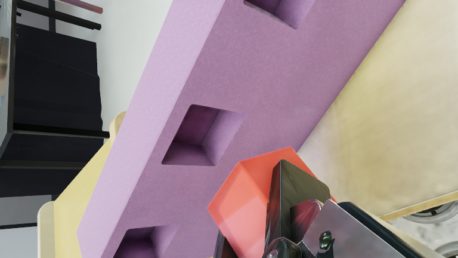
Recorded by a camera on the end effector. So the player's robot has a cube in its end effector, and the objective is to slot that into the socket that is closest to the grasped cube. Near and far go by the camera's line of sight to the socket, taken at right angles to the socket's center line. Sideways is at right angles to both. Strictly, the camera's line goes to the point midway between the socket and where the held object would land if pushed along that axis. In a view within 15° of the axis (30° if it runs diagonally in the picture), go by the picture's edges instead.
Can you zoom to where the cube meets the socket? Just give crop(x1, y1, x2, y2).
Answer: crop(110, 28, 340, 258)
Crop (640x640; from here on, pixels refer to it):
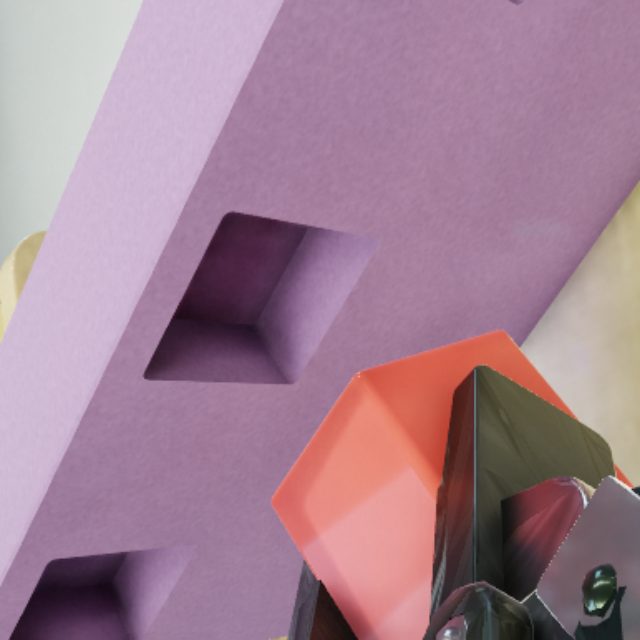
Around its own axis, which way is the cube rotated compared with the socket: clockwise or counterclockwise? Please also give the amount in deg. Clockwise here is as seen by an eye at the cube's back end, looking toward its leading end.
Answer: 11° counterclockwise
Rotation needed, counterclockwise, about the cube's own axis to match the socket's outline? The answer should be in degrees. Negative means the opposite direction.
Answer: -11
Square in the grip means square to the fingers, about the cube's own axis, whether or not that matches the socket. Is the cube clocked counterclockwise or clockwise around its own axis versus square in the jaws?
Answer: Counterclockwise
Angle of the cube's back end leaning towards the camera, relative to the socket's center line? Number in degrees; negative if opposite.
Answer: -13
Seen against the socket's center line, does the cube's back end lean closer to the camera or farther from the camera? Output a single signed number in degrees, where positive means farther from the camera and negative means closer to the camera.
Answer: 13
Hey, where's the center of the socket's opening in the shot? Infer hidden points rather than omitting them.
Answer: (264, 307)
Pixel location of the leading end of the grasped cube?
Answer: (385, 412)
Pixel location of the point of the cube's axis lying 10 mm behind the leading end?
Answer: (426, 470)
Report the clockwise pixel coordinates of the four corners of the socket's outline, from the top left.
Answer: (226, 210), (382, 239), (294, 384), (140, 379)
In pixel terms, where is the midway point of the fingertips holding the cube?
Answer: (450, 495)
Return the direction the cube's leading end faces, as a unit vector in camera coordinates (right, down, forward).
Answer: [-0.54, -0.72, 0.45]
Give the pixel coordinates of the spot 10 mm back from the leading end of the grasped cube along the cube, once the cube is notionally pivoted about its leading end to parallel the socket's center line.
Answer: (424, 465)
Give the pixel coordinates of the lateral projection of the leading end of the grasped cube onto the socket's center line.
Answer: (353, 435)
